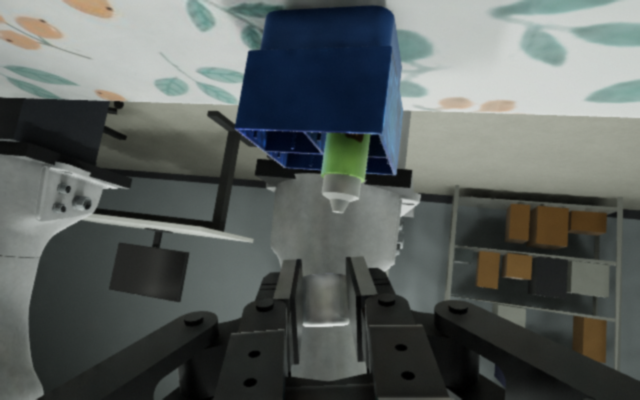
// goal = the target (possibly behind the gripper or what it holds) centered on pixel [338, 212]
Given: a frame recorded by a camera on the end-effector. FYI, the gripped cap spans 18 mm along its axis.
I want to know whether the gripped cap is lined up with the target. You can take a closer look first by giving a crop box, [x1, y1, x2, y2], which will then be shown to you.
[280, 190, 480, 390]
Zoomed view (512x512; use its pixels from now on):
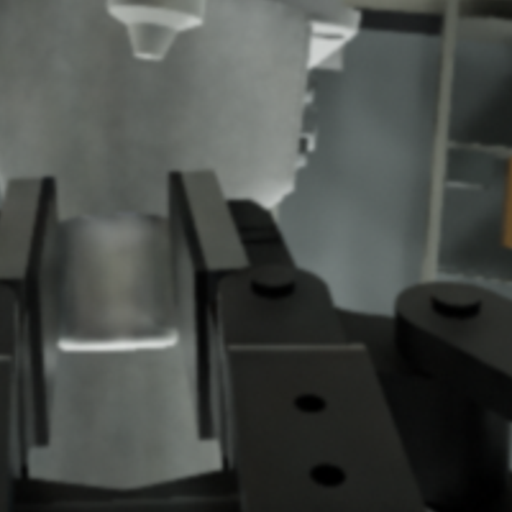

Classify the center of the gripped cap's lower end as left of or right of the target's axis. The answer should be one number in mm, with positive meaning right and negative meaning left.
-2.2

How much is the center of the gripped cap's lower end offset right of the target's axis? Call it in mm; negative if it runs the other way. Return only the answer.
-2.2

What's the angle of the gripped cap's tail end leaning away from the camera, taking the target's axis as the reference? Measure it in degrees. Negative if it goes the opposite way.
-10

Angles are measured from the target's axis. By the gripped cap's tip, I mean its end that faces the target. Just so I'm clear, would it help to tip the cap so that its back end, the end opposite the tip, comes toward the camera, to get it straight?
No

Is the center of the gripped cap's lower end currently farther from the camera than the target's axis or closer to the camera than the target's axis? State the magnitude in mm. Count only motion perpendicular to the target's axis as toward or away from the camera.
Unclear from this view: somewhere between 6.0 mm closer and 7.0 mm farther. A closer look or another angle would help.

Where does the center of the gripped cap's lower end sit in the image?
[112, 222]

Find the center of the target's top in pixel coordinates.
[148, 56]

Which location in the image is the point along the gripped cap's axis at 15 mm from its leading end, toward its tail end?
[116, 323]

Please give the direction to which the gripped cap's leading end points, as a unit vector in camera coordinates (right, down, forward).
[-0.04, -0.94, 0.33]

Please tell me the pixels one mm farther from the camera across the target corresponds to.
0.9

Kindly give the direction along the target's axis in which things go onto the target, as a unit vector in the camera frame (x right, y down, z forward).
[0.14, -0.98, 0.16]

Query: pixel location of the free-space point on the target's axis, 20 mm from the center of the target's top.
[131, 185]

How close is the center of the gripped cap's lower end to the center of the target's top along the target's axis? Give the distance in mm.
26.0 mm

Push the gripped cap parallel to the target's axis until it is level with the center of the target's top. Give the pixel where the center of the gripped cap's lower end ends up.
[134, 56]
